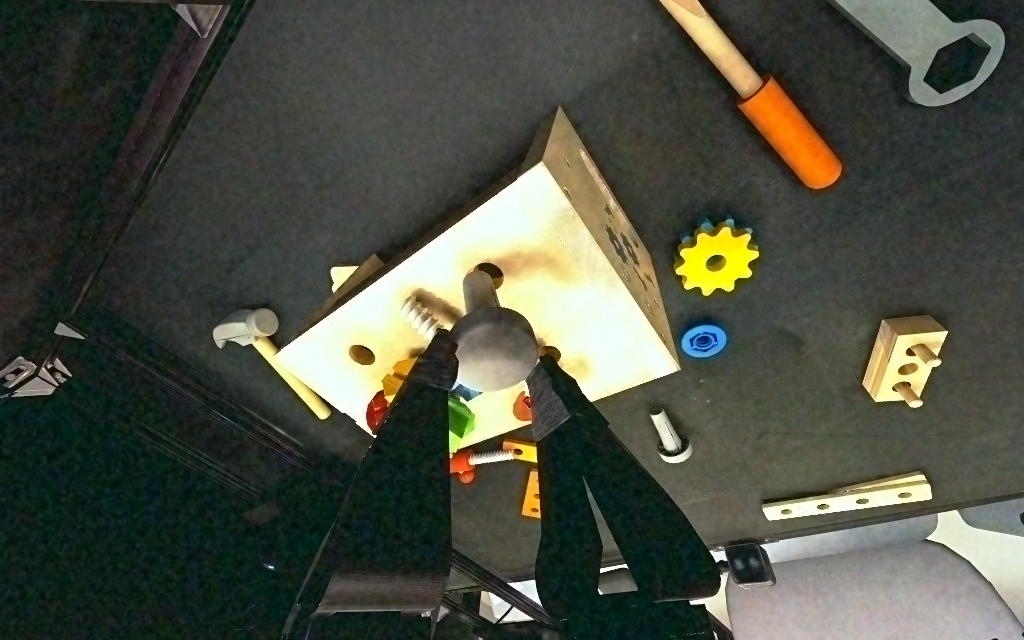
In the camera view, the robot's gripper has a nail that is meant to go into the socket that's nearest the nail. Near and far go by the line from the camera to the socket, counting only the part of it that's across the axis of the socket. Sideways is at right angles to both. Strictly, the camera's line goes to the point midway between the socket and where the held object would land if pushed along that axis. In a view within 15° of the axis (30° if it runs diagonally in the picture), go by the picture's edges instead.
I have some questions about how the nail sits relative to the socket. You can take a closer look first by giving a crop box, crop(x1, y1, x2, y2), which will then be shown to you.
crop(390, 230, 530, 370)
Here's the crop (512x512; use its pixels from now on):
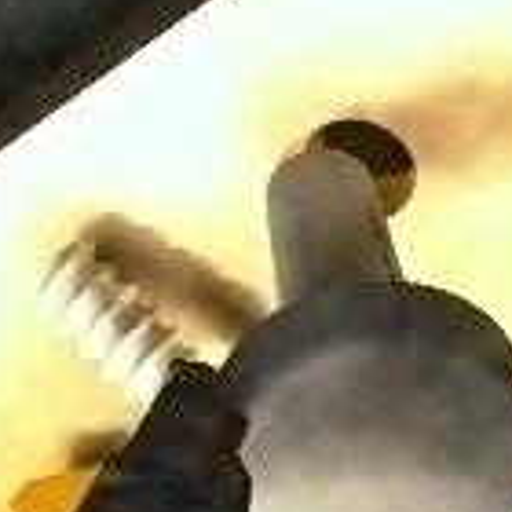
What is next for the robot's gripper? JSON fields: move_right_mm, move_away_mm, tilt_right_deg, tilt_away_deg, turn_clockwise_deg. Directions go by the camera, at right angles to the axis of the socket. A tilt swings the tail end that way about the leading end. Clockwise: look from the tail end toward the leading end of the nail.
{"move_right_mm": 3.3, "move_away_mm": -1.5, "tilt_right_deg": -17, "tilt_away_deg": 9, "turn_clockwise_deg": 0}
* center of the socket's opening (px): [357, 172]
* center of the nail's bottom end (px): [319, 196]
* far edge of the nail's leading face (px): [303, 242]
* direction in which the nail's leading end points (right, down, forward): [-0.18, -0.56, 0.81]
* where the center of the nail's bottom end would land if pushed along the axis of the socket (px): [330, 171]
